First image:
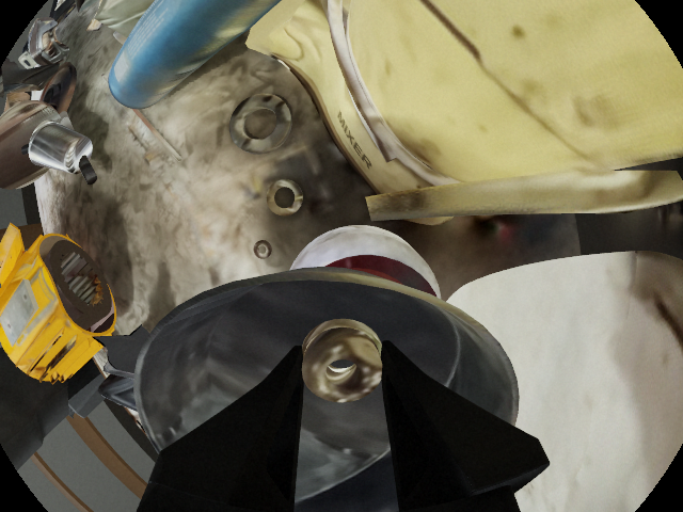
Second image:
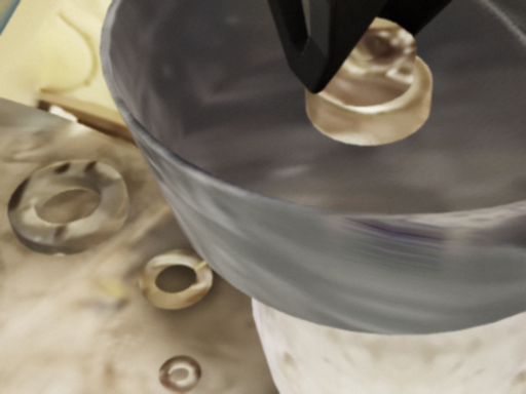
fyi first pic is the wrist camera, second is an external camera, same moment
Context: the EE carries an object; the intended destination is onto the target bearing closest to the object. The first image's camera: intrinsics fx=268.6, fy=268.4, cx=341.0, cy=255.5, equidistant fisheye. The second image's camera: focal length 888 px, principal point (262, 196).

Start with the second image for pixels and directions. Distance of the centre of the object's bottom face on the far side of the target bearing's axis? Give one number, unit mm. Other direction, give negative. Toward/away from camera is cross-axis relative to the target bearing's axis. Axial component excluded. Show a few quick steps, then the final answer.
The second image: leading end at (360, 73), target bearing at (368, 79)
The first image: leading end at (341, 360), target bearing at (342, 366)
Let g be the gap along the axis, d the offset away from the second image's camera, and s the offset to the right in the second image
s ≈ -2.3 mm
In the second image it looks 2.1 mm out along the axis: 0.8 g + 0.6 d = 2.1
In the first image it looks -2.8 mm out along the axis: 0.56 g - 0.66 d + 0.5 s = -2.8
Solving: g = 0.5 mm, d = 2.9 mm
Answer: 2.9

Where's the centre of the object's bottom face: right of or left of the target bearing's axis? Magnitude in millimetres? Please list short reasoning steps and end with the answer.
Leading end at (360, 73), target bearing at (368, 79)
Gap along the axis ≈ 0.5 mm
Pushed straight on, it lands at (360, 74)
Its miss has a component of 7.4 px left
Scale that way ≈ 3.18 px/mm
Offset = 7.4 / 3.18 = 2.3 mm
Answer: 2.3 mm left

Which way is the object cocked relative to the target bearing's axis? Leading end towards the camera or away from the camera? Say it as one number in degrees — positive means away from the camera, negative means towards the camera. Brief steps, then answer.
Leading end at (360, 73)
10 mm back along its center line: (361, 47)
If it were straight, that would be at (360, 47)
The difference has a component of 0.1 px towards the camera
At about 1.87 px/mm, that's 0.1 / 1.87 = 0.1 mm
Its tail end leans asin(0.1 / 10) = 1° that way, so its leading end points away from the camera
Answer: 1
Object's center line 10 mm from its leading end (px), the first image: (342, 373)
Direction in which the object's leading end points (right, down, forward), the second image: [0.06, 0.71, 0.70]
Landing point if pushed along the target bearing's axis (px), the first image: (341, 359)
